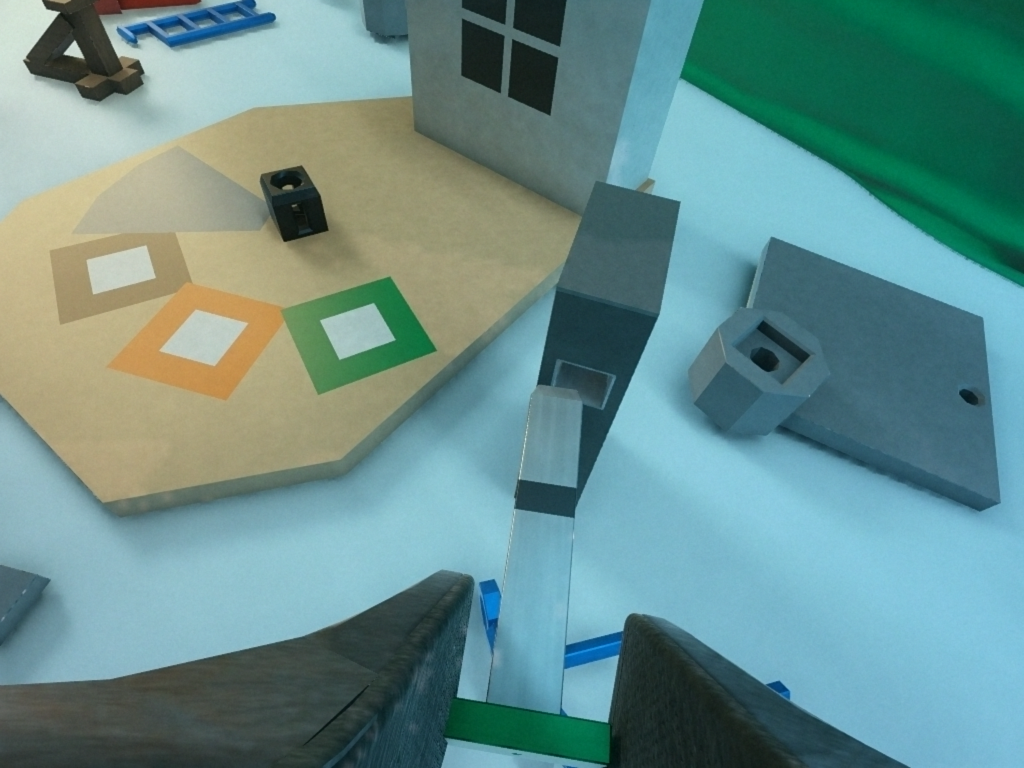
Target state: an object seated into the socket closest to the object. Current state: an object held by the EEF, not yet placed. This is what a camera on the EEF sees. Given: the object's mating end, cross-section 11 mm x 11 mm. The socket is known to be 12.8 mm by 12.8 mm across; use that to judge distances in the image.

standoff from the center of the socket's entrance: 9.3 mm
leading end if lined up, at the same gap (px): (572, 416)
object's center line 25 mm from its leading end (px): (543, 501)
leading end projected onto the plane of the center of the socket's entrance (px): (565, 366)

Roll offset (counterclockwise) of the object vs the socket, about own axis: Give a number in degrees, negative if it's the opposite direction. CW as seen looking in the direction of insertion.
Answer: 2

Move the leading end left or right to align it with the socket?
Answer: right

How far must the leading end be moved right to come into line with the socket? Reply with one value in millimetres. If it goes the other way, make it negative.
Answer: 4.8

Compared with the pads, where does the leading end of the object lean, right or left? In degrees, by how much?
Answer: 1° left

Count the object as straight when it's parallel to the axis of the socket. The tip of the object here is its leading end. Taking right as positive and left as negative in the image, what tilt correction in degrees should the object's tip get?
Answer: 9°

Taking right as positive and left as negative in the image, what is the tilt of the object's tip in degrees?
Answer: -9°
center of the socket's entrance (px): (580, 385)
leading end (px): (555, 397)
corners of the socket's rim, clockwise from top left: (559, 360), (613, 376), (601, 408), (551, 393)

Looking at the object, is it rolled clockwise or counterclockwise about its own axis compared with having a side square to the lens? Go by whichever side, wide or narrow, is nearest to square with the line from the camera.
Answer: clockwise

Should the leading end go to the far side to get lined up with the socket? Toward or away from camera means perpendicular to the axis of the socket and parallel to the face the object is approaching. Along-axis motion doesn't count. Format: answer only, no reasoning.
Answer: yes
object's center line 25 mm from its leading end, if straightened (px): (524, 497)
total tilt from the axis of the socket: 9°
